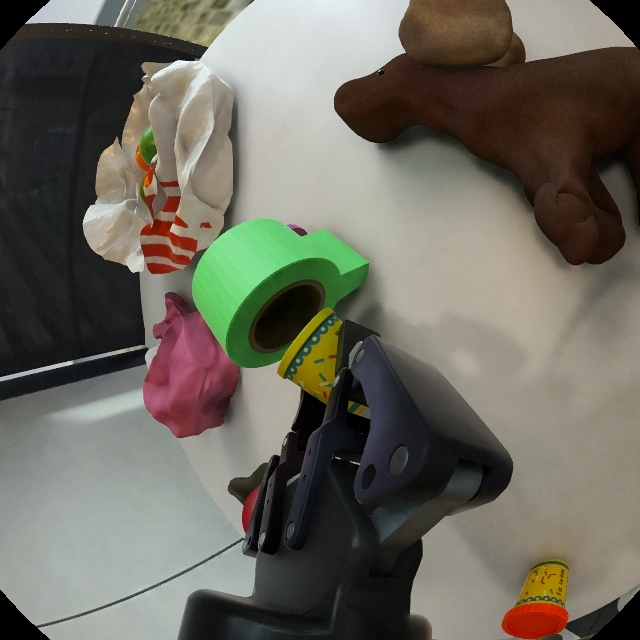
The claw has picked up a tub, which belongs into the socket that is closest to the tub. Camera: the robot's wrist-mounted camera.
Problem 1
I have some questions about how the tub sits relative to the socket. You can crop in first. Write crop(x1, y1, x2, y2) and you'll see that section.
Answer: crop(190, 250, 370, 430)
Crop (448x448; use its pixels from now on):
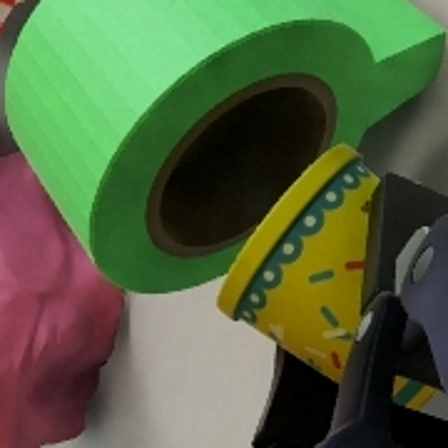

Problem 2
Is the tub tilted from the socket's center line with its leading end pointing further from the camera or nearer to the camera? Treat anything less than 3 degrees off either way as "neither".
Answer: Nearer

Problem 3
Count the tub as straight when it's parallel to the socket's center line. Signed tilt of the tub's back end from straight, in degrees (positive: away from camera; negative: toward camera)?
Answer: +16°

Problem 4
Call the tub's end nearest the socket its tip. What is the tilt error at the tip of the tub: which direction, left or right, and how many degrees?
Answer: Left, 9°
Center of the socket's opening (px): (246, 171)
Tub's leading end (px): (282, 227)
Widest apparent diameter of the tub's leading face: 209 px
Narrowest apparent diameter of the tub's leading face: 36 px
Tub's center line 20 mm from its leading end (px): (353, 282)
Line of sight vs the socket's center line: 59 degrees
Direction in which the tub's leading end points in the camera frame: [-0.79, -0.60, 0.17]
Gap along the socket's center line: 17 mm
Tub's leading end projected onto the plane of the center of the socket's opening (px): (239, 178)
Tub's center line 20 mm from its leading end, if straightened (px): (340, 290)
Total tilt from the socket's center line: 18 degrees
